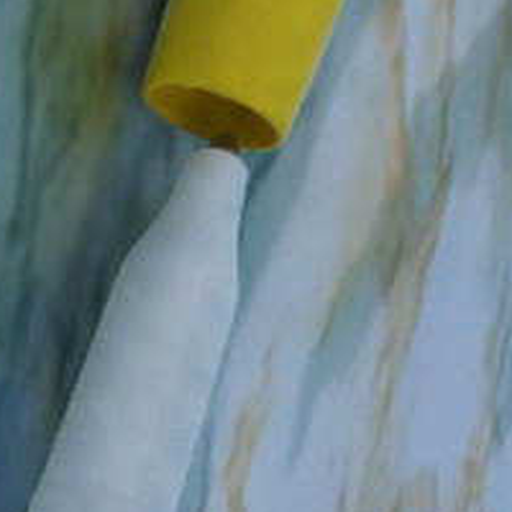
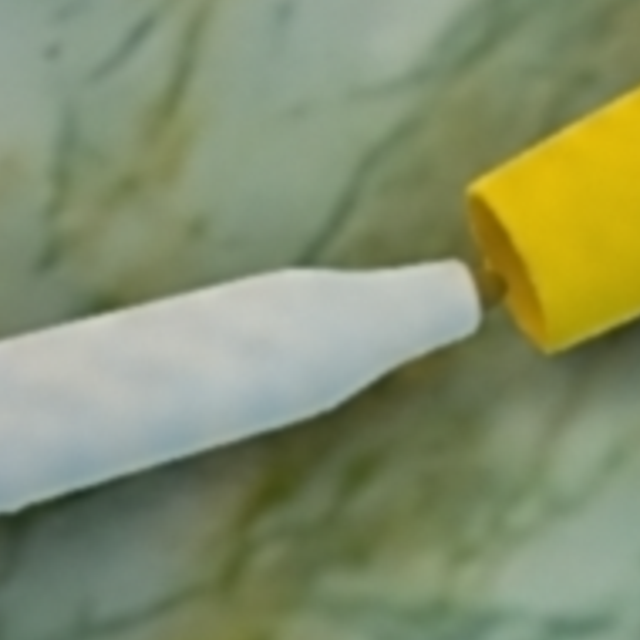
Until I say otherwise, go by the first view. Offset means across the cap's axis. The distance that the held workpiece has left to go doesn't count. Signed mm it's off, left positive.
-2 mm

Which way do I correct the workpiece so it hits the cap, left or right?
left

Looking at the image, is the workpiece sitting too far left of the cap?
No

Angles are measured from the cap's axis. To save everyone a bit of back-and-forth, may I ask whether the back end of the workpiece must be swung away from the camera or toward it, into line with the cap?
Away

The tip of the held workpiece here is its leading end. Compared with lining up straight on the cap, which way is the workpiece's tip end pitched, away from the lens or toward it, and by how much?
Away from the lens, 11°
